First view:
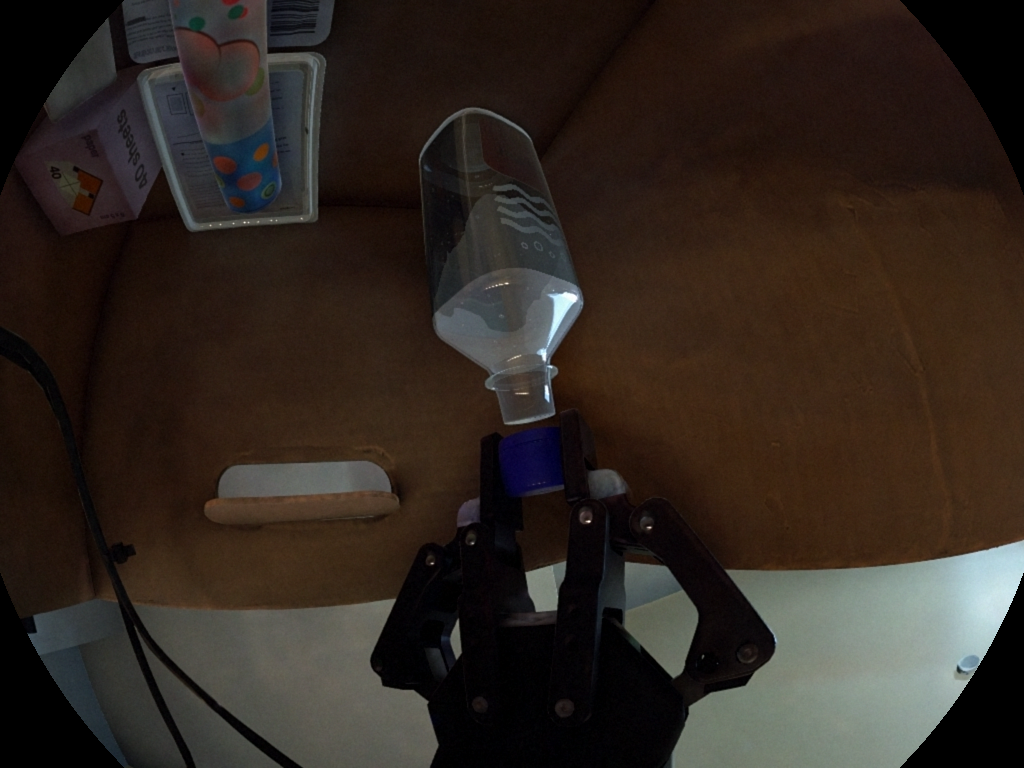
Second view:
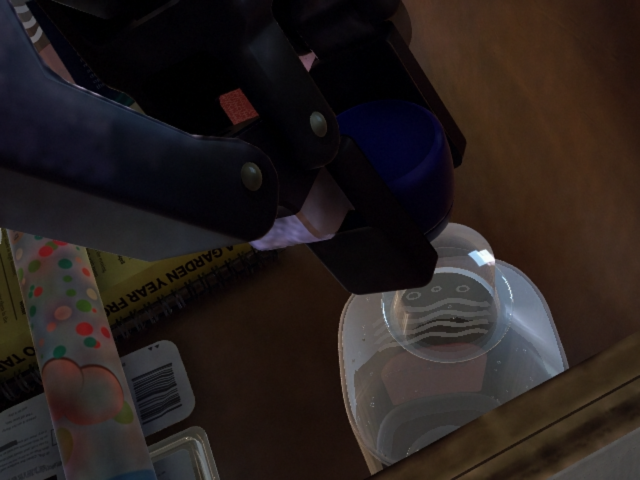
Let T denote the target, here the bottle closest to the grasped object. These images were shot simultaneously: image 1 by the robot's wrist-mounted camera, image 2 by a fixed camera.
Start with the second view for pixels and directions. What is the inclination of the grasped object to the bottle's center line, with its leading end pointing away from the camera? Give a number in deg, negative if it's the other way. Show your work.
If it were straight, the grasped object would be seen about 38° from end-on
It's seen about 43° from end-on
Its back end leans 43 - 38 = 5° away from the camera, so its leading end points towards the camera
Final answer: -5
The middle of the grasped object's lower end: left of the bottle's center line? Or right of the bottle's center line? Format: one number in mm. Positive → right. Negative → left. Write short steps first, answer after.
Leading end at (392, 210), bottle at (444, 261)
Gap along the axis ≈ 9.9 mm
Pushed straight on, it lands at (395, 235)
Its miss has a component of 46.1 px left
Scale that way ≈ 4.25 px/mm
Offset = 46.1 / 4.25 = 10.8 mm
Final answer: -10.8
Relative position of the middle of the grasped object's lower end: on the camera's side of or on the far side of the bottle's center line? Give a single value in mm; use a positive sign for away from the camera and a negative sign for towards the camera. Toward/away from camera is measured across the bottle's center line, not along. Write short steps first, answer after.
The second view: leading end at (392, 210), bottle at (444, 261)
The first view: leading end at (533, 437), bottle at (529, 418)
Let g be the gap along the axis, d the offset away from the second view's camera, and s the offset to the right in the second view
s ≈ -10.9 mm
In the second view it looks 12.2 mm out along the axis: 0.54 g + 0.84 d + 0.06 s = 12.2
In the first view it looks 7.6 mm out along the axis: 0.99 g - 0.1 d + 0.12 s = 7.6
Solving: g = 9.9 mm, d = 8.9 mm
Final answer: 8.9
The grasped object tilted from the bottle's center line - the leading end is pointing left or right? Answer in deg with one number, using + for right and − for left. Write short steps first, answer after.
Leading end at (392, 210)
20 mm back along its center line: (374, 147)
If it were straight, that would be at (384, 151)
The difference has a component of 9.3 px left
At about 4.85 px/mm, that's 9.3 / 4.85 = 1.9 mm
Its back end leans asin(1.9 / 20) = 5° that way, so its leading end points right
Final answer: 5
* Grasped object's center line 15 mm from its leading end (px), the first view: (540, 473)
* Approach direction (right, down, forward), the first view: [-0.18, -0.95, 0.25]
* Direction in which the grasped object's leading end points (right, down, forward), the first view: [-0.17, -0.91, 0.37]
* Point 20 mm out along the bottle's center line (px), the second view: (442, 209)
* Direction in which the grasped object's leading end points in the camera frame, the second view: [0.27, 0.62, 0.74]
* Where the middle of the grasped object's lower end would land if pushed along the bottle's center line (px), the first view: (528, 413)
